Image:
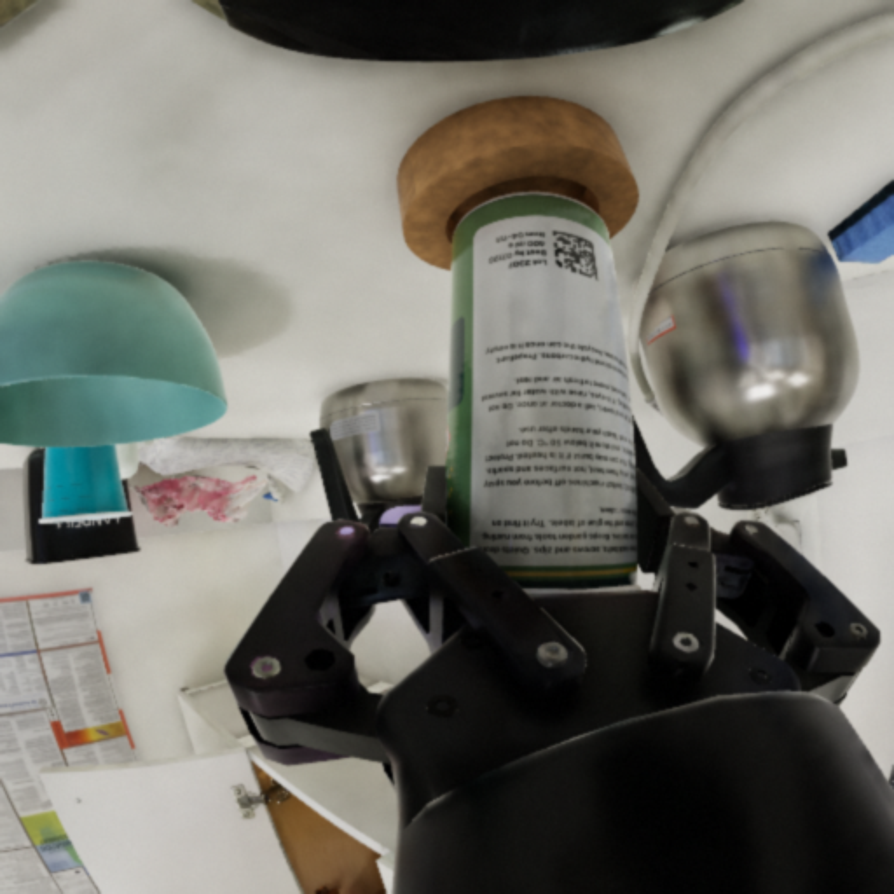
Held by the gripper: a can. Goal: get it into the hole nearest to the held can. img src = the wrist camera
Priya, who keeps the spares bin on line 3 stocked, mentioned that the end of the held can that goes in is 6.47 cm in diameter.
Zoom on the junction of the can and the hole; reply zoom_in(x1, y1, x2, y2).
zoom_in(260, 90, 800, 630)
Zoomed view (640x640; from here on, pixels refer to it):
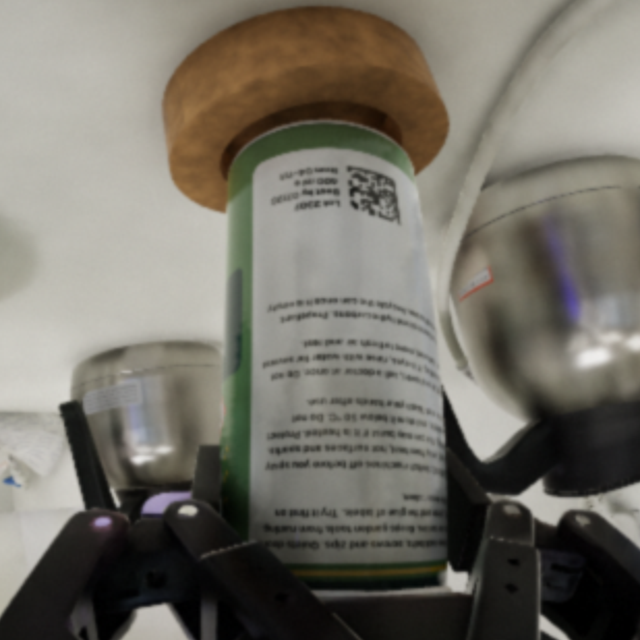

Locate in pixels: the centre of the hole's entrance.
(312, 156)

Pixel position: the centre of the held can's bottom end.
(321, 178)

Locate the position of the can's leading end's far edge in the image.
(330, 226)

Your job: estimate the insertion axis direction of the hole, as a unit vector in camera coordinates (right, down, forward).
[-0.14, -0.99, 0.09]

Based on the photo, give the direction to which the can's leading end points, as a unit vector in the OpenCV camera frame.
[0.03, -0.98, 0.21]

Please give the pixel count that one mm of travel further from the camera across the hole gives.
1.4

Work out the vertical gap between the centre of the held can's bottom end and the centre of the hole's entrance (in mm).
9.4

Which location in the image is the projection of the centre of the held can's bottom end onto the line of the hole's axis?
(317, 178)

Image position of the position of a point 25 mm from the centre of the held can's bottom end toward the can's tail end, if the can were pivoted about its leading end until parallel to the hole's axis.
(336, 242)

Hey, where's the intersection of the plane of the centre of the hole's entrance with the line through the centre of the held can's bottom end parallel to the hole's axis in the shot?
(315, 156)

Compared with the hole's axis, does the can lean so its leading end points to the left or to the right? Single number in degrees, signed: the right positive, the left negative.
+8

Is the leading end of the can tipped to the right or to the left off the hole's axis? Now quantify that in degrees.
8 degrees right

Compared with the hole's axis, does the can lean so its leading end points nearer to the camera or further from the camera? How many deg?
10 degrees further

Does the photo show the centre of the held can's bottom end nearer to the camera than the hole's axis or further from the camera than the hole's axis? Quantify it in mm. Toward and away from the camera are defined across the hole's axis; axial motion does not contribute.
0.4 mm further

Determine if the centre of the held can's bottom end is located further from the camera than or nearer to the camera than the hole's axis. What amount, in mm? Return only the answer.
0.4 mm further
